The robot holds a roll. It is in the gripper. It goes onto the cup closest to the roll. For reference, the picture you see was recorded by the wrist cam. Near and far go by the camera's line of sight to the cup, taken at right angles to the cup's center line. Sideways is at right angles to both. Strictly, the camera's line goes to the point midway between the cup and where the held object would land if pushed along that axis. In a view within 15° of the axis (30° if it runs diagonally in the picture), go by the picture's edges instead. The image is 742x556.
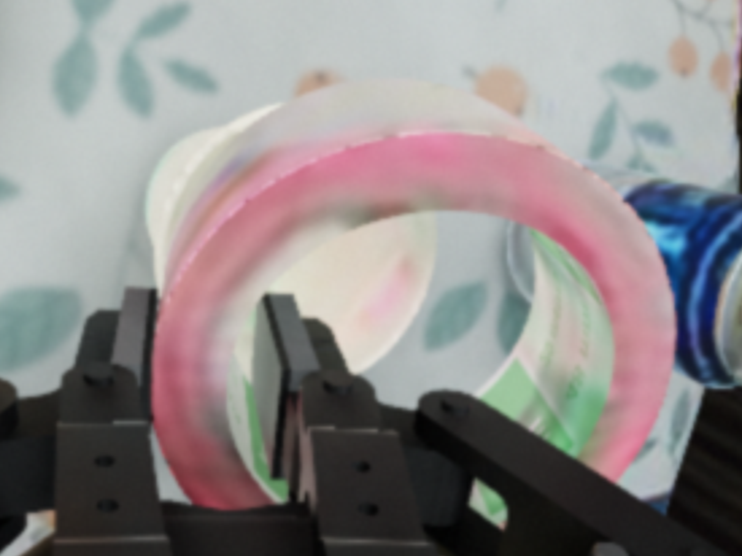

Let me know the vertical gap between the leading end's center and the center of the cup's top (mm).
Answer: 22.6 mm

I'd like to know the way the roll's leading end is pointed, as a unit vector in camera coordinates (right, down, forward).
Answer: [-0.11, -0.45, 0.89]

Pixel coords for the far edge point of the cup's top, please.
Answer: (416, 318)

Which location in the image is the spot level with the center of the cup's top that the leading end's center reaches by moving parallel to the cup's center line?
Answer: (345, 276)

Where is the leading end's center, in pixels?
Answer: (383, 298)

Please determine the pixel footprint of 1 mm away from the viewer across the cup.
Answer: 3.6

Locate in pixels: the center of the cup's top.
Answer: (305, 253)

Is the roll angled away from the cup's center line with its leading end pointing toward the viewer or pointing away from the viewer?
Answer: Away

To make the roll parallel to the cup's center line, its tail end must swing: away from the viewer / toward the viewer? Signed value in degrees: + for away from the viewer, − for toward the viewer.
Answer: 7

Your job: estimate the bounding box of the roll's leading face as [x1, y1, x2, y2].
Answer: [164, 78, 588, 476]

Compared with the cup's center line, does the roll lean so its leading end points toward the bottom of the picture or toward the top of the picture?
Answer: Up

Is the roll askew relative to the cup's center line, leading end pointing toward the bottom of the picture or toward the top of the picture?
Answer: Up

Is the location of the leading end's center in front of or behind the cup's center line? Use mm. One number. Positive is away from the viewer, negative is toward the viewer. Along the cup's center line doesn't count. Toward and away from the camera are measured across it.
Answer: 13.3
